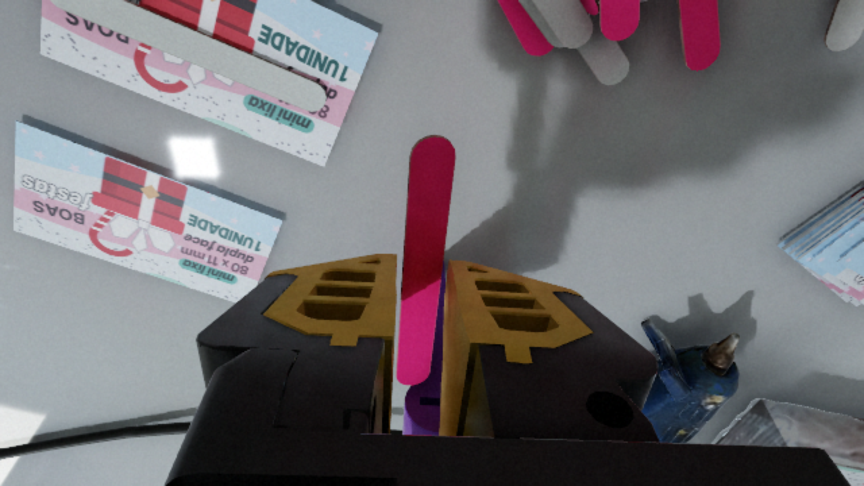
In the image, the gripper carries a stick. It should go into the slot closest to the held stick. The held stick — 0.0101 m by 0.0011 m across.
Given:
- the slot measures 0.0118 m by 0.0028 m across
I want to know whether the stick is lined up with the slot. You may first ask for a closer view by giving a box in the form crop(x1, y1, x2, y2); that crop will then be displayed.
crop(310, 290, 480, 460)
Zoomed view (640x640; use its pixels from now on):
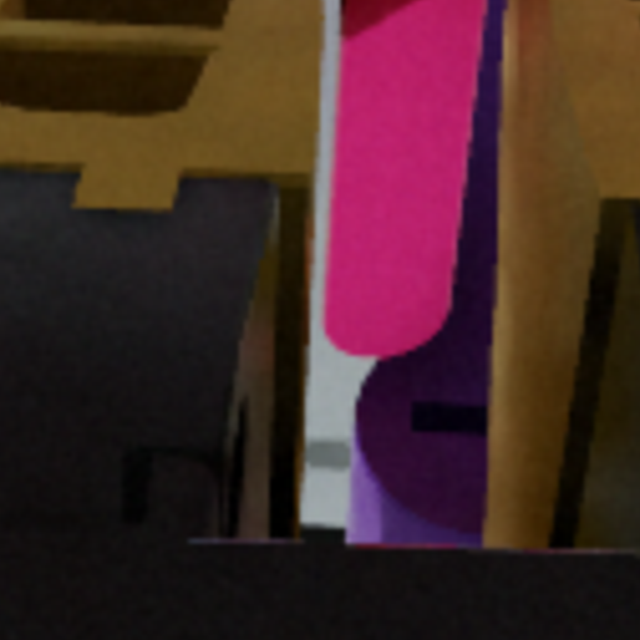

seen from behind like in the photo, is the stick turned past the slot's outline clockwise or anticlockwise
anticlockwise

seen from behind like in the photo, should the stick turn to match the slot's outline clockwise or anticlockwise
clockwise

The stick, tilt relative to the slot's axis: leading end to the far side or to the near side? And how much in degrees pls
2° to the near side

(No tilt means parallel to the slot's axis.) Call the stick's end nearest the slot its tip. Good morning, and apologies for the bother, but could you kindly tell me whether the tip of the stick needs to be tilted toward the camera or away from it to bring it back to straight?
Away

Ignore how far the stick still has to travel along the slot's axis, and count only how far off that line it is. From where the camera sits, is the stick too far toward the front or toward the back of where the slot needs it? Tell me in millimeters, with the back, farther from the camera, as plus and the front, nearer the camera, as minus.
+3 mm

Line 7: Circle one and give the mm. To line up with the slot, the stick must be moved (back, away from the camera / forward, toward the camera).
Forward, toward the camera, 3 mm
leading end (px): (381, 352)
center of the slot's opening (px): (486, 420)
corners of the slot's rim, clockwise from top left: (412, 401), (559, 409), (560, 438), (411, 431)
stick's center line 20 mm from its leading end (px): (397, 176)
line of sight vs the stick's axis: 39°
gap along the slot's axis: 3 mm
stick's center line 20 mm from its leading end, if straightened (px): (394, 182)
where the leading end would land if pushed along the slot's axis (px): (379, 373)
